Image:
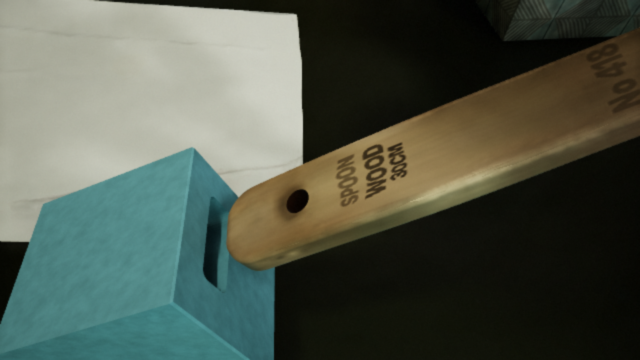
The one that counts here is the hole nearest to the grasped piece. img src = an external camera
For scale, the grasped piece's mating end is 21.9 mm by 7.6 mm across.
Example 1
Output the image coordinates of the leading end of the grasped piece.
(233, 237)
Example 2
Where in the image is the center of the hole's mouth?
(218, 242)
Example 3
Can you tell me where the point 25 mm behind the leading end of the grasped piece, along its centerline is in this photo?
(318, 203)
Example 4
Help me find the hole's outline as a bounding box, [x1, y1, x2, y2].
[201, 193, 231, 296]
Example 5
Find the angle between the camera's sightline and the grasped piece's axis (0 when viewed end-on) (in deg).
56
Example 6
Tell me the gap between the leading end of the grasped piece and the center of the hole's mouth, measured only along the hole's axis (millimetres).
4.2
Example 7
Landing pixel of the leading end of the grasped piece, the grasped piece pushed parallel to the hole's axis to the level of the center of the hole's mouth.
(218, 242)
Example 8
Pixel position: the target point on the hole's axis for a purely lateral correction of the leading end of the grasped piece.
(232, 238)
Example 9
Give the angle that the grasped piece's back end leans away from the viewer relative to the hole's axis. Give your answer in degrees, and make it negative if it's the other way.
-8
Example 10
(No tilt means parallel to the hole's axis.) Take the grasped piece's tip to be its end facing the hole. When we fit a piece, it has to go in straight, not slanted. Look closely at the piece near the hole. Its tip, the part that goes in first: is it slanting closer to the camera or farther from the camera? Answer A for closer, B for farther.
B
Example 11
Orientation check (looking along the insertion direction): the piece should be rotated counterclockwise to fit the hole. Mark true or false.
False
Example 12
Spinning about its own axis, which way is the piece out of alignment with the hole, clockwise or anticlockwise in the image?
It's out anticlockwise.
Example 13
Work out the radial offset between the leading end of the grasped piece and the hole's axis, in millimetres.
0.5
